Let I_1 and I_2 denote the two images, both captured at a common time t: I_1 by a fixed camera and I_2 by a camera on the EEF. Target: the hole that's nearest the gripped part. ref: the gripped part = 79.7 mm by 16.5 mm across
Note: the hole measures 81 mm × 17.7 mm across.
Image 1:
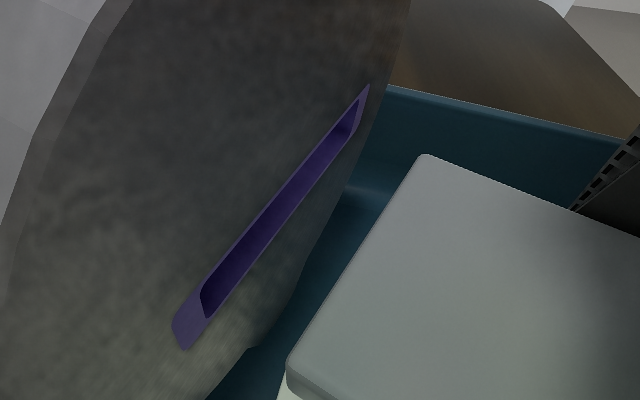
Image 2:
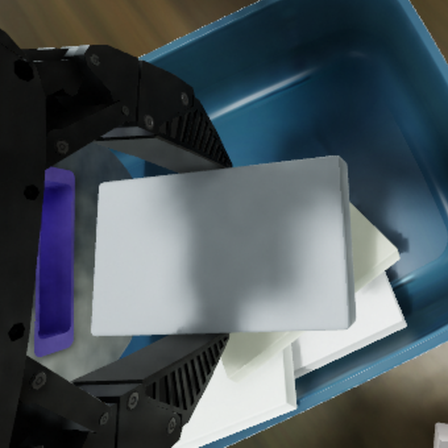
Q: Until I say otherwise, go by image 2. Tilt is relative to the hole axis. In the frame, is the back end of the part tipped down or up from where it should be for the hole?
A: down

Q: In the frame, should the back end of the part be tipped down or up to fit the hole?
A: up

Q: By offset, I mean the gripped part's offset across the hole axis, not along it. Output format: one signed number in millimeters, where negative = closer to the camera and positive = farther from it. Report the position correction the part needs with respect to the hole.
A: -5.0

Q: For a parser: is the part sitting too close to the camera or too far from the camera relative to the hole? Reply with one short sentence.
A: It is too far from the camera.

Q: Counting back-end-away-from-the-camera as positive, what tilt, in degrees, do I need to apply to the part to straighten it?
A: 6 degrees

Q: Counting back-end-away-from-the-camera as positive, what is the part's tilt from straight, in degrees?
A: -6 degrees

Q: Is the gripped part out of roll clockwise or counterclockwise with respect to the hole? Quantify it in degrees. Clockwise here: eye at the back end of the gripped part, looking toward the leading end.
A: clockwise, 1 deg

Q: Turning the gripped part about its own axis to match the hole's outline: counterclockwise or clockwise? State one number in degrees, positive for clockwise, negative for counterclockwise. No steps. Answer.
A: -1
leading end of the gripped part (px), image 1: (363, 248)
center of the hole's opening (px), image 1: (296, 190)
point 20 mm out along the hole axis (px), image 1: (358, 223)
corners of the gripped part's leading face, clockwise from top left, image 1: (421, 149), (410, 183), (282, 386), (280, 362)
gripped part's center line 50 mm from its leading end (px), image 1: (552, 344)
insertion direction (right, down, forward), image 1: [-0.87, -0.45, 0.20]
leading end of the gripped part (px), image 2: (106, 256)
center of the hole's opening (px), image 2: (56, 256)
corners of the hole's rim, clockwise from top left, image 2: (41, 179), (71, 184), (70, 331), (38, 340)
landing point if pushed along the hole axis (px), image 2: (65, 261)
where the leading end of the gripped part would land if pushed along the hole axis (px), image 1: (289, 208)

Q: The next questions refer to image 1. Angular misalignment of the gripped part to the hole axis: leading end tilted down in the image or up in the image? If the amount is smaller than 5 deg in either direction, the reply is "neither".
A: neither

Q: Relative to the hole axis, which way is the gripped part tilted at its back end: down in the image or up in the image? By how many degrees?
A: up, 1 deg

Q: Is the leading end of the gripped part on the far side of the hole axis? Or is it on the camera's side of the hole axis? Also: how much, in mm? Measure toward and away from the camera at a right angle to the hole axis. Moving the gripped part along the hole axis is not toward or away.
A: far side, 2.5 mm

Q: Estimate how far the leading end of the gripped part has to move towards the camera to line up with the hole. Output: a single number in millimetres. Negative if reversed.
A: 2.5
